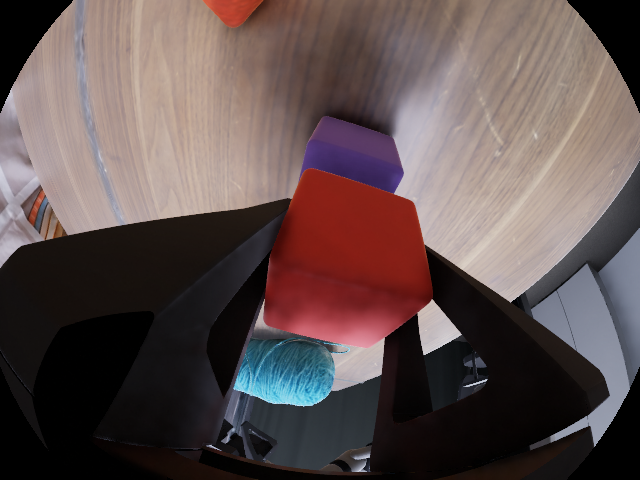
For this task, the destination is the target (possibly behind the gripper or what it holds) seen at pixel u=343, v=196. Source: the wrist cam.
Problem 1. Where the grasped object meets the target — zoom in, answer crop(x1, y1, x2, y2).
crop(230, 60, 550, 380)
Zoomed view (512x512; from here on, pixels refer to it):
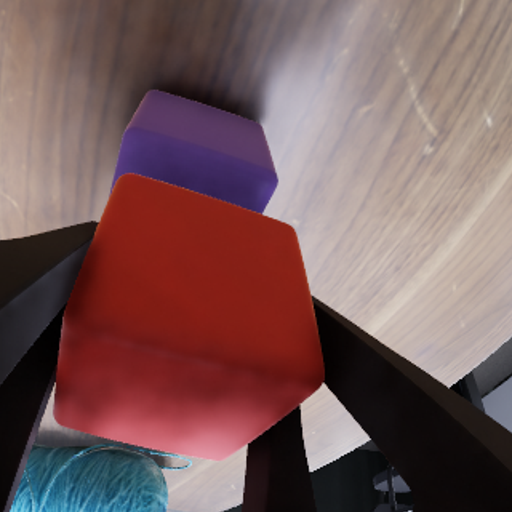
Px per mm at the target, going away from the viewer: 3.0
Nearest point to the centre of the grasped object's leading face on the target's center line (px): (176, 251)

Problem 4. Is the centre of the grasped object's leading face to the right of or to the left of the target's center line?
Right

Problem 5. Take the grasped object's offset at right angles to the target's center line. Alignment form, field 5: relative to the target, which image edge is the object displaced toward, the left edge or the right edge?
Right edge
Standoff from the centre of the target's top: 14 mm
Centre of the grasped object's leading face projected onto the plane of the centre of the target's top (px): (188, 227)

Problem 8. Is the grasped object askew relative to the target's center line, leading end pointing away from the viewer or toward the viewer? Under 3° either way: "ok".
ok
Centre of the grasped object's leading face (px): (185, 260)

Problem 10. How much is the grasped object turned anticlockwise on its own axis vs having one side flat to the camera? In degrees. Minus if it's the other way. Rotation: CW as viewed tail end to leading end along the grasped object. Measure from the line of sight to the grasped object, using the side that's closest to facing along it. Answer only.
-14
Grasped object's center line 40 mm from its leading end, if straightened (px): (166, 406)

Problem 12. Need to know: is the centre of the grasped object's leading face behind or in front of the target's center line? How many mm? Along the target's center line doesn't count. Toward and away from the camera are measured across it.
Behind, 3 mm

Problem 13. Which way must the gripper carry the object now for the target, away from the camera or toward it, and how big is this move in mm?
Toward the camera, 3 mm.
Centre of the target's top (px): (181, 218)
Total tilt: 1°
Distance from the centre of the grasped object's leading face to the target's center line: 4 mm
